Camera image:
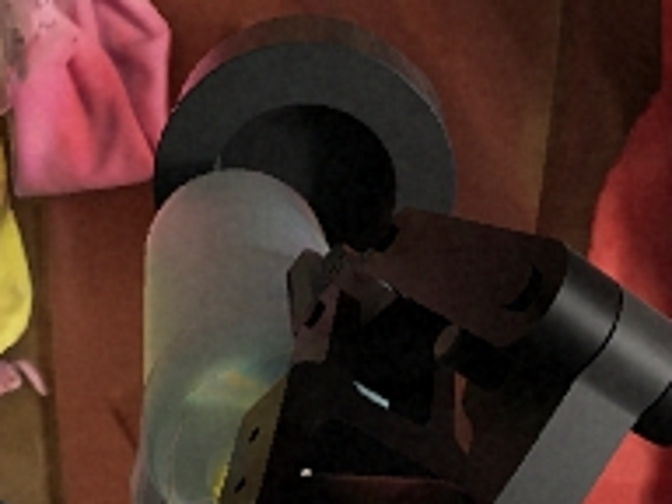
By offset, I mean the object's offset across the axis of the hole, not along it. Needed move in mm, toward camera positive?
15.4 mm

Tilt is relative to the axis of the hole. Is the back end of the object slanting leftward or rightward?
It slants rightward.

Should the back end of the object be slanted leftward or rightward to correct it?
It should be slanted leftward.

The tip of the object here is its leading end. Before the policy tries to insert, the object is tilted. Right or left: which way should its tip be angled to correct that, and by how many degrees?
Right, 8 degrees

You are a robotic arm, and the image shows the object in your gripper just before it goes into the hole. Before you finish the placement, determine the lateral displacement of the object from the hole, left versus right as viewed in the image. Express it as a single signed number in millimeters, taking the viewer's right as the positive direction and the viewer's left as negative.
-20.3 mm

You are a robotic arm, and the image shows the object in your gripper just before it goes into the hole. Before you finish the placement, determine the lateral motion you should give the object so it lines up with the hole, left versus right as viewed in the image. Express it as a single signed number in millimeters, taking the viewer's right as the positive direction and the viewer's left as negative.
+20.3 mm

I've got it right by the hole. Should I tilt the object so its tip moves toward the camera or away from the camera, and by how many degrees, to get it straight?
Tip toward the camera, 5°

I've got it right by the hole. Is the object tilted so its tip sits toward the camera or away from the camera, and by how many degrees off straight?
Tip away from the camera, 5°
